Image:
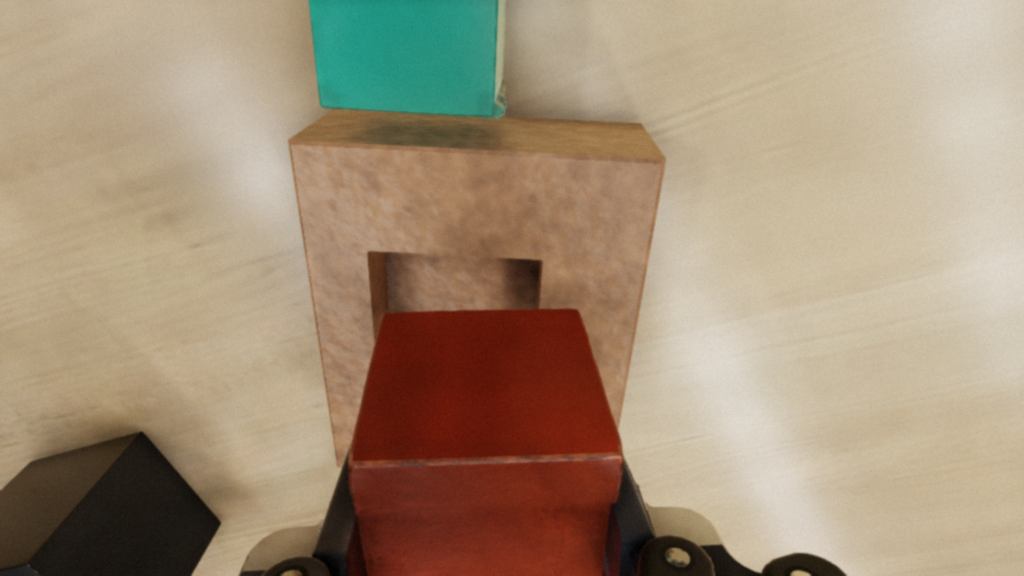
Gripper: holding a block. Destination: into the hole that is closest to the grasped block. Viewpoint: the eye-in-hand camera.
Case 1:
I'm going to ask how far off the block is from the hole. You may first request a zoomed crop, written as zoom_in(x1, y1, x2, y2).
zoom_in(270, 76, 770, 576)
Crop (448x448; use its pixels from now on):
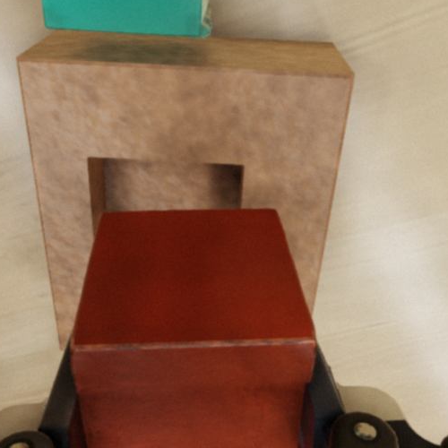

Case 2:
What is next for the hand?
Swing the block's tail end 5.5° left, pivoting on its leading end. Shift the block 10.9 mm left. Then push it straight in.

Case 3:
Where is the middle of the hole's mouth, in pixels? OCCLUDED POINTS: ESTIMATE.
(165, 226)

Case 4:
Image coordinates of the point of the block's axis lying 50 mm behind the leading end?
(193, 421)

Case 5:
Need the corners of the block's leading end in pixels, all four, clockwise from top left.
(99, 209), (277, 206), (266, 333), (114, 338)

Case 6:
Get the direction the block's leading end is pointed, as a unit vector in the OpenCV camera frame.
[-0.06, -0.50, 0.87]

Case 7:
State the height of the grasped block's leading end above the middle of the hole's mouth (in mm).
24.6 mm

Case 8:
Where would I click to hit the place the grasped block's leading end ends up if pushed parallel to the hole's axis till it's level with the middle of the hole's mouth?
(196, 232)

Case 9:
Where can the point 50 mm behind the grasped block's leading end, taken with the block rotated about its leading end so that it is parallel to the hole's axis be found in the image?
(171, 420)
